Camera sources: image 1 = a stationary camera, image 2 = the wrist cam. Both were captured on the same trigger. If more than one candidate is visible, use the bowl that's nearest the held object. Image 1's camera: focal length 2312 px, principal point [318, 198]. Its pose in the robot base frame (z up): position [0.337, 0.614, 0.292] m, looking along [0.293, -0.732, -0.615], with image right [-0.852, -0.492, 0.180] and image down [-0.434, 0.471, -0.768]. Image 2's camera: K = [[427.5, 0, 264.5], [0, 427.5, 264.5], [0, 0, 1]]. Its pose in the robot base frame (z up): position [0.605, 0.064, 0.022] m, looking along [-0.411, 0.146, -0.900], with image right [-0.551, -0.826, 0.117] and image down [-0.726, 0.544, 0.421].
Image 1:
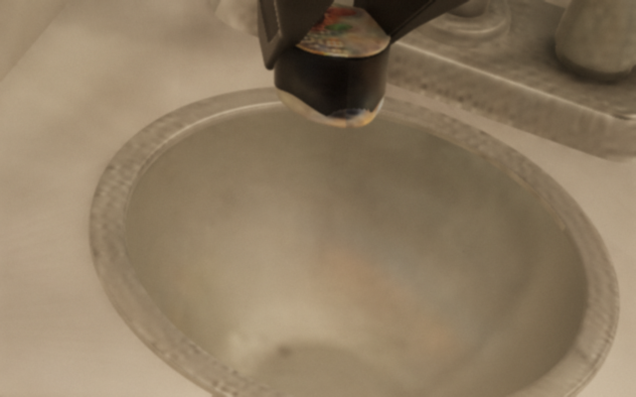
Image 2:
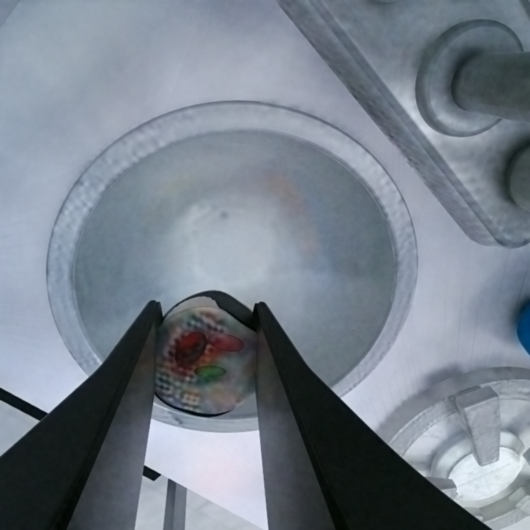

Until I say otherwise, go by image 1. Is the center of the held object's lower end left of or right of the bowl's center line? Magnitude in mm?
Left, 17.8 mm
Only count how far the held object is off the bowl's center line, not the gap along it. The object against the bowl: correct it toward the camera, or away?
toward the camera
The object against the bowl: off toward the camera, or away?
away
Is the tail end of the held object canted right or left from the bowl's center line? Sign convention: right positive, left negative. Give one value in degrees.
-3
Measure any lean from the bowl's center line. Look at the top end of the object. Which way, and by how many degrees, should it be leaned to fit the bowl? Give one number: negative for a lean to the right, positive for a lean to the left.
-3°
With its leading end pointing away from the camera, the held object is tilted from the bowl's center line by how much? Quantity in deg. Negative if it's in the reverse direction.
-6
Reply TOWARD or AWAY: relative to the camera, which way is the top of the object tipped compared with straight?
AWAY
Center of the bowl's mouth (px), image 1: [358, 245]
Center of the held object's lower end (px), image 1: [331, 100]
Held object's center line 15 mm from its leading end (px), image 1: [338, 55]
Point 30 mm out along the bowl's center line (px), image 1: [378, 168]
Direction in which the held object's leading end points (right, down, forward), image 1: [-0.14, 0.84, 0.53]
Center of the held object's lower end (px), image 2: [211, 335]
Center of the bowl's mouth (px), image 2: [241, 297]
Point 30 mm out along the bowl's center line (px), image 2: [247, 336]
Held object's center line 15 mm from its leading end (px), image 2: [212, 360]
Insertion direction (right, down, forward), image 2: [-0.12, -0.42, 0.90]
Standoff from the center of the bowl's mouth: 47.0 mm
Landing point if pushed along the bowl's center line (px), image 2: [211, 272]
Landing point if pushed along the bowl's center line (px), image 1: [302, 224]
